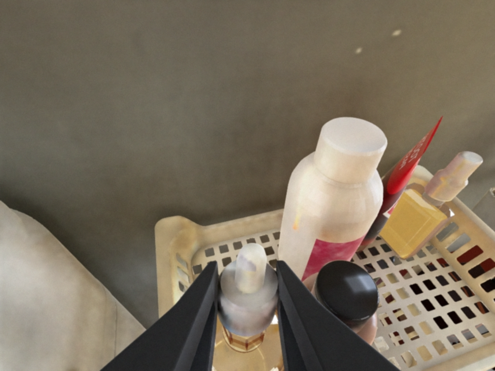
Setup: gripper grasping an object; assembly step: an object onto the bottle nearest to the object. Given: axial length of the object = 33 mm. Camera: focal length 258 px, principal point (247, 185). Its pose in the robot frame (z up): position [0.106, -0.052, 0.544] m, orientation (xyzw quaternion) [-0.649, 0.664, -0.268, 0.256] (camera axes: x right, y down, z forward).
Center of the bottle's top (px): (245, 316)
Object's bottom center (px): (246, 305)
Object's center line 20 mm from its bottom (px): (246, 276)
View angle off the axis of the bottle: 17°
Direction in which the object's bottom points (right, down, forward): [0.00, 0.82, 0.57]
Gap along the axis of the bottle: 3 mm
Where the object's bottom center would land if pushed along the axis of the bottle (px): (246, 308)
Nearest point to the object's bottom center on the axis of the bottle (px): (245, 313)
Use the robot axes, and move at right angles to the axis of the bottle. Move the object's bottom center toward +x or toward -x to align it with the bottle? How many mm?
3 mm -x
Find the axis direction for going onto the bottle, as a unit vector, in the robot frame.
[0.00, 0.00, -1.00]
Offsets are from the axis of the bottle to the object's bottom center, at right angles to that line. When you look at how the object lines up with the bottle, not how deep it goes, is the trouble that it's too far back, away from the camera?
Yes
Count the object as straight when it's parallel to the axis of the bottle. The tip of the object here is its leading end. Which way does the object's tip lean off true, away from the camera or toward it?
Toward
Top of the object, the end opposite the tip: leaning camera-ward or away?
Away
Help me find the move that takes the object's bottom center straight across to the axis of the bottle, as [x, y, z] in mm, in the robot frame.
[-3.1, 0.6, 0.0]
